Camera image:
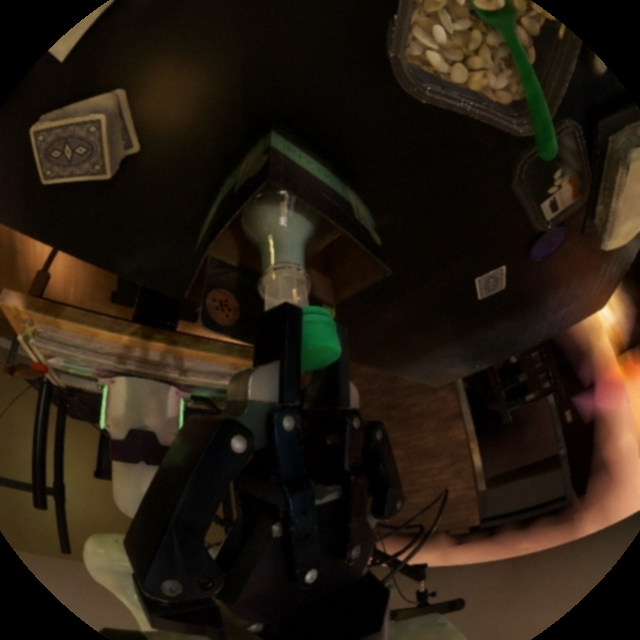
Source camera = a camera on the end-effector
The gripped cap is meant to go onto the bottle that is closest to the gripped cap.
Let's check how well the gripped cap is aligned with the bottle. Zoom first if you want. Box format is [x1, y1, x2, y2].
[230, 250, 370, 390]
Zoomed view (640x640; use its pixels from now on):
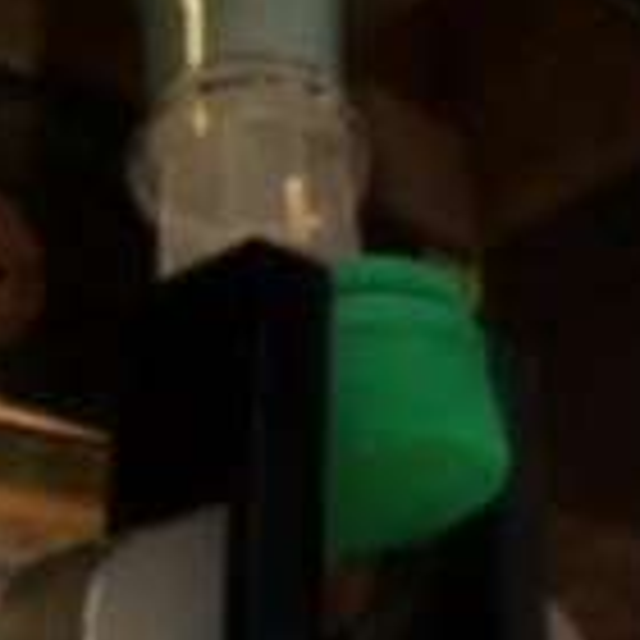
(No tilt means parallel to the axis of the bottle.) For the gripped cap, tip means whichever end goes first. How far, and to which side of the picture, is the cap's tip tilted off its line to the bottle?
4° to the left
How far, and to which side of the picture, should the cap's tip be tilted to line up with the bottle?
4° to the right
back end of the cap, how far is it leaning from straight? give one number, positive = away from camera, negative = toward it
-3°
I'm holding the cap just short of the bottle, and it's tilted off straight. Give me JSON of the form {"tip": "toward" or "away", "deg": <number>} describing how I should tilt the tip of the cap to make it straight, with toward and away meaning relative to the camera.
{"tip": "toward", "deg": 3}
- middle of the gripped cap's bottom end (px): (340, 333)
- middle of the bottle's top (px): (259, 296)
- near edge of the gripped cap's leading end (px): (336, 256)
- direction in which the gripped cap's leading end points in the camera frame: [-0.19, -0.82, 0.53]
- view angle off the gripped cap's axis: 58°
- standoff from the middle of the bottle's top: 5 mm
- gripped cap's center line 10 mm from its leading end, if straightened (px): (351, 426)
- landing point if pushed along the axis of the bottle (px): (335, 287)
